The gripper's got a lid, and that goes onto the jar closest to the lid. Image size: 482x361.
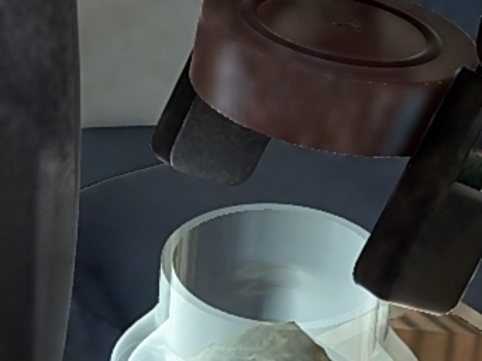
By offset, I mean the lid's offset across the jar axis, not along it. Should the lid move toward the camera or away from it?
toward
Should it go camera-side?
Yes.
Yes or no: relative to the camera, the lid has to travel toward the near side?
Yes
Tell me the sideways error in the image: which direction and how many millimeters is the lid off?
Right, 5.3 mm
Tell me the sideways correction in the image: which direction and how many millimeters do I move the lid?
Left, 5.3 mm
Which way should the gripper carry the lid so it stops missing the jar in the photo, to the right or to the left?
It should carry it to the left.
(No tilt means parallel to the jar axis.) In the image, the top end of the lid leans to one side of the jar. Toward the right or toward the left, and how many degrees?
Toward the right, 7.1°
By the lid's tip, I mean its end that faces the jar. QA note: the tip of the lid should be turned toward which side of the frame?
Right
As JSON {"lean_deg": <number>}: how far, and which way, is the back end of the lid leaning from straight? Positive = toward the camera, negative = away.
{"lean_deg": -7.7}
